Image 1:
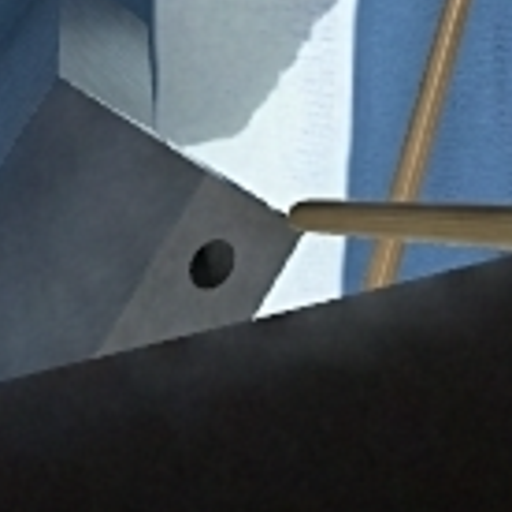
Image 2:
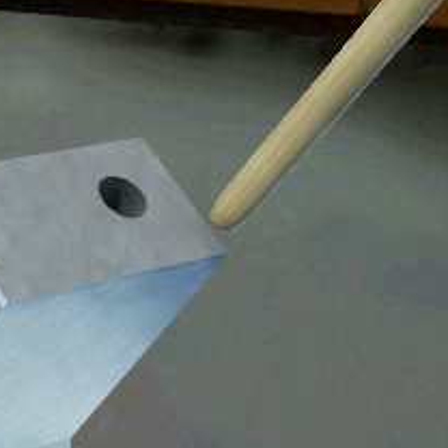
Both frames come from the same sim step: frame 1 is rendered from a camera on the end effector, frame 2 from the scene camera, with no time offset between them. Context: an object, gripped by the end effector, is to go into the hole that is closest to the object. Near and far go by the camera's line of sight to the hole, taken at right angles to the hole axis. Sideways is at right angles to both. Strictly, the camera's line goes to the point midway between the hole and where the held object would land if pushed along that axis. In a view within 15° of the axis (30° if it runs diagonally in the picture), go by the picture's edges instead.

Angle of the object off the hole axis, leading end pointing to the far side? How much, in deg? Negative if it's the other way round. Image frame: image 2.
-17

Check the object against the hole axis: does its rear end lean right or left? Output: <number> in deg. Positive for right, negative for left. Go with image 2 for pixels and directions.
1

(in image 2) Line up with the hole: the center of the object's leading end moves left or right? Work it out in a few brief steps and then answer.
Leading end at (218, 226), hole at (123, 197)
Gap along the axis ≈ 0.5 mm
Pushed straight in, it lands at (215, 229)
Its miss has a component of 92.5 px right
Scale that way ≈ 9.47 px/mm
Offset = 92.5 / 9.47 = 9.8 mm
=> left
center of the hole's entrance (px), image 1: (212, 264)
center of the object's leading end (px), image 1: (295, 215)
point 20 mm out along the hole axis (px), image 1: (306, 330)
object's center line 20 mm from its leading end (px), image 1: (399, 220)
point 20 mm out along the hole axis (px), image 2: (219, 68)
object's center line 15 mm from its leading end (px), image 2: (307, 122)
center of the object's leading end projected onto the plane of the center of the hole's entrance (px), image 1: (292, 213)

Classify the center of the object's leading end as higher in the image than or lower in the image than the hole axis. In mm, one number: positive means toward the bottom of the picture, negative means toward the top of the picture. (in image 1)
-9.5

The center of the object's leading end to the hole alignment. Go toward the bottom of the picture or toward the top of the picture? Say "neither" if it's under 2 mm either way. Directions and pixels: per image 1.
down
